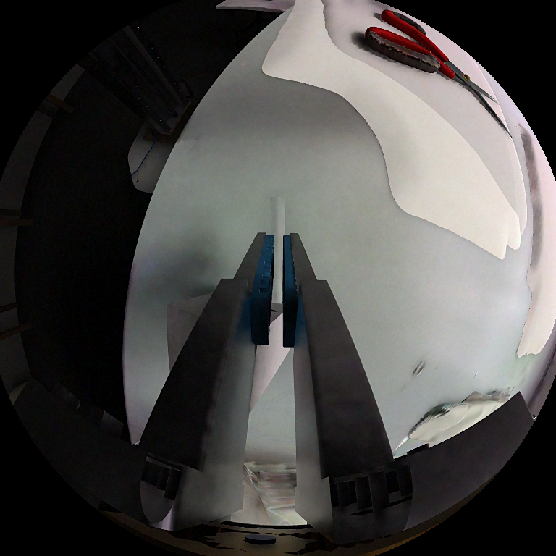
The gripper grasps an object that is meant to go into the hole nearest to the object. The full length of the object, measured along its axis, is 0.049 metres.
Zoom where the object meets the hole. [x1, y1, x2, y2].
[240, 230, 340, 330]
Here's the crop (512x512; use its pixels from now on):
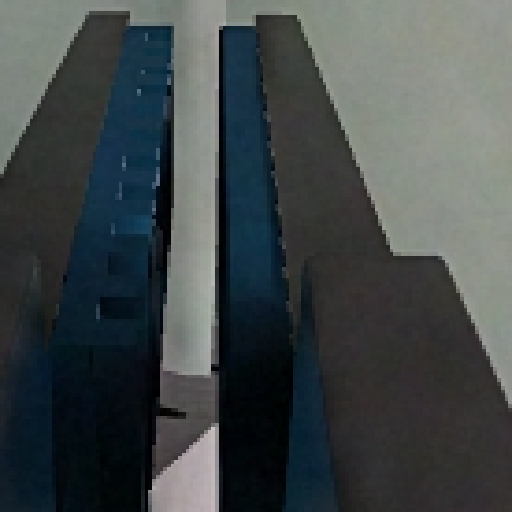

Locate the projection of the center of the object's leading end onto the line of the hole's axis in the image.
[146, 364]

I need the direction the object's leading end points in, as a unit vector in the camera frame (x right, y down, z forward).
[-0.01, 0.96, 0.28]

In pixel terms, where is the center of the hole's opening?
[139, 407]

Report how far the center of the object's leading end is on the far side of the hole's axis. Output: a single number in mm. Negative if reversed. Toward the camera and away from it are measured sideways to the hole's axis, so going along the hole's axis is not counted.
-1

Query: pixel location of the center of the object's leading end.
[185, 372]

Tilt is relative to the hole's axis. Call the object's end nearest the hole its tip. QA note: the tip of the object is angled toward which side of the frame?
Right

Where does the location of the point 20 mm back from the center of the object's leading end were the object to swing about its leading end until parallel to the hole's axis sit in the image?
[217, 158]

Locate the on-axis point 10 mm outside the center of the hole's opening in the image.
[154, 305]

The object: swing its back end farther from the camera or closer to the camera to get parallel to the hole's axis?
farther

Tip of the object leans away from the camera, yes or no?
Yes

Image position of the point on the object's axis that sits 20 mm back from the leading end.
[185, 160]

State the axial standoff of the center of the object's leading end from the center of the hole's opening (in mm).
4

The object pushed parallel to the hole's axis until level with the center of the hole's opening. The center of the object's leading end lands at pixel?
[178, 416]

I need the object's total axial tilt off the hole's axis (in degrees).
12

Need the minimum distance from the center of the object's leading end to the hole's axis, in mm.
4
